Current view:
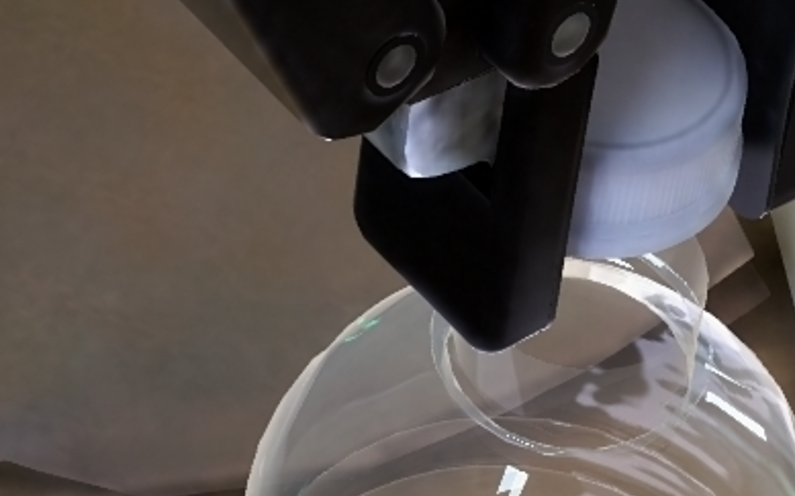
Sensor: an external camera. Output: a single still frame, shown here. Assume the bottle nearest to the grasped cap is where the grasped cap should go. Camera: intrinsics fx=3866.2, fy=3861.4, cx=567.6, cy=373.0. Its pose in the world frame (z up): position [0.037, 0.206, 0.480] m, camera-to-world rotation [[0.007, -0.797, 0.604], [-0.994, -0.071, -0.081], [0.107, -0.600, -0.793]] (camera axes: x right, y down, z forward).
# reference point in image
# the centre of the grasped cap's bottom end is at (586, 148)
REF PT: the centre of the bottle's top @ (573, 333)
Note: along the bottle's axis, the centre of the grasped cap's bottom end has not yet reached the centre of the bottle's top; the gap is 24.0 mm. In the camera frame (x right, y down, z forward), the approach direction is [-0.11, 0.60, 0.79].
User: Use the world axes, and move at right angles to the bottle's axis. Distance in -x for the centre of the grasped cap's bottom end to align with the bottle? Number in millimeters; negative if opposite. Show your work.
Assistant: Move right ≈ 1.8 mm, along [-0.13, -0.99, 0.00]
Move away from the camera ≈ -2.8 mm, along [0.99, -0.13, 0.00]
x: 1.8 × -0.13 + -2.8 × 0.99 = -3.0 mm
Final answer: 3.0
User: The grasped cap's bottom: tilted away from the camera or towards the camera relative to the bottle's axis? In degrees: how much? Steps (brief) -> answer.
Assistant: If it were straight, the grasped cap would be seen about 41° from end-on
It's seen about 45° from end-on
Its top leans 45 - 41 = 4° away from the camera, so its bottom points towards the camera
Final answer: 4° towards
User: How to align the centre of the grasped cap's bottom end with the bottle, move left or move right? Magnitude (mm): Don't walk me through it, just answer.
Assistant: 1.8 mm right
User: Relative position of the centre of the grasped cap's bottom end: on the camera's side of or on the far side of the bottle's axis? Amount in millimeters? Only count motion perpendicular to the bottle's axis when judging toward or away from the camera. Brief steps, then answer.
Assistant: Bottom at (586, 148), bottle at (573, 333)
Gap along the axis ≈ 24.0 mm
Pushed straight on, it lands at (558, 307)
Its miss has a component of 22.9 px away from the camera
Scale that way ≈ 8.09 px/mm
Offset = 22.9 / 8.09 = 2.8 mm
Final answer: 2.8 mm to the far side
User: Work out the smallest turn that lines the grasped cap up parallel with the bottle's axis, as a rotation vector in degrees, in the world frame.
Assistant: [-1, -4, 0]
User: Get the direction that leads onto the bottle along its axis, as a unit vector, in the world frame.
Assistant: [0.00, 0.00, -1.00]
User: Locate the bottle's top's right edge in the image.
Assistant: (714, 358)
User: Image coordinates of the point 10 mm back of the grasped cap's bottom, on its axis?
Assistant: (599, 70)
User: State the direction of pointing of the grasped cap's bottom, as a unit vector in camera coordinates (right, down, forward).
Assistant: [-0.12, 0.66, 0.74]
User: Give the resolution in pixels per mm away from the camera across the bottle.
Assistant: 8.1
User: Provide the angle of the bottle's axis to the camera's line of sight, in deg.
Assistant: 38
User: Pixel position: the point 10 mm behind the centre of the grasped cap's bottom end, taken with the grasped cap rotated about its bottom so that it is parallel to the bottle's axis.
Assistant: (598, 76)
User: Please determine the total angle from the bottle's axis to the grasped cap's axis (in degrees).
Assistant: 4
